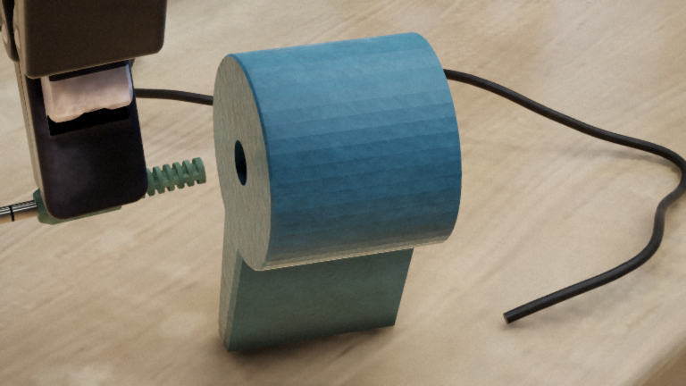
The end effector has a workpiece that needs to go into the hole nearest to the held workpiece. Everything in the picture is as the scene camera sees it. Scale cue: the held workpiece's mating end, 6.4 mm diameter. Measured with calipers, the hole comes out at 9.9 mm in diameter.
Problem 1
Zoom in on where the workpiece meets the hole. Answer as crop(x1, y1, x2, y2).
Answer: crop(130, 90, 280, 240)
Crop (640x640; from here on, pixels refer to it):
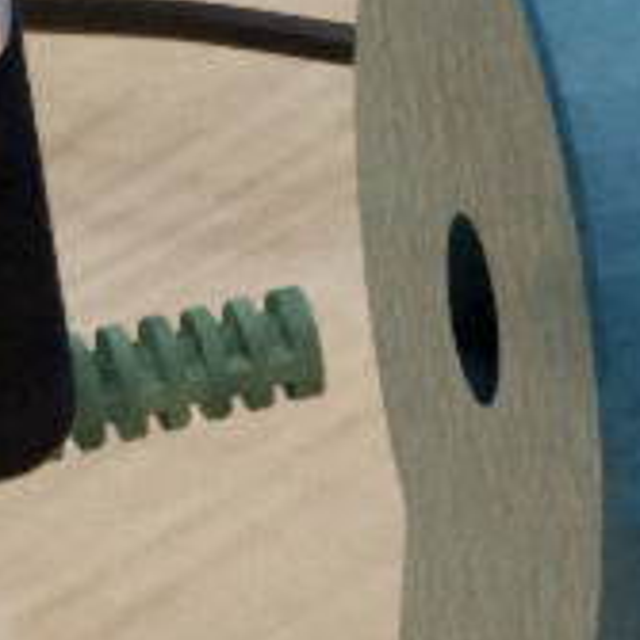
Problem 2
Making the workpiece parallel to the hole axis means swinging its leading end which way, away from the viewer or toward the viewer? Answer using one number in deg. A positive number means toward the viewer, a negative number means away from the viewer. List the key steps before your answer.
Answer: If it were straight, the workpiece would be seen about 77° from end-on
It's seen about 79° from end-on
Its rear end leans 79 - 77 = 2° away from the viewer, so its leading end points toward the viewer
So: -2
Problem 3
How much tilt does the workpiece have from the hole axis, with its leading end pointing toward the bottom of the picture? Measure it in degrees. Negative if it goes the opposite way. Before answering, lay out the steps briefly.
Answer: Leading end at [309, 340]
10 mm back along its center line: [116, 383]
If it were straight, that would be at [114, 366]
The difference has a component of 17.4 px toward the bottom of the picture
At about 20.02 px/mm, that's 17.4 / 20.02 = 0.9 mm
Its rear end leans asin(0.9 / 10) = 5° that way, so its leading end points toward the top of the picture
So: -5
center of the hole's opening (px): [472, 310]
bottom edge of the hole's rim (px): [486, 407]
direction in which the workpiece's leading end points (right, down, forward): [0.94, -0.22, 0.25]
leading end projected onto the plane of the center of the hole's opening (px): [475, 317]
